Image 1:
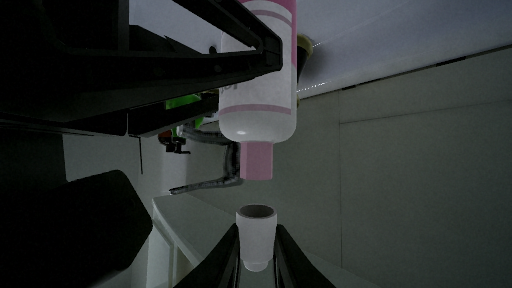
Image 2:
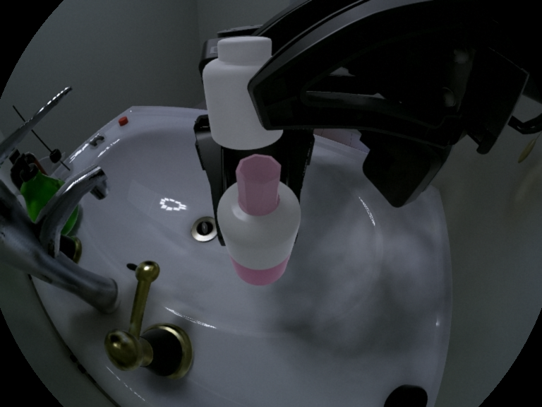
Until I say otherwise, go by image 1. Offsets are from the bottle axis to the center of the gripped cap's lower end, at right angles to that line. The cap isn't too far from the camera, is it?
Yes, it is.
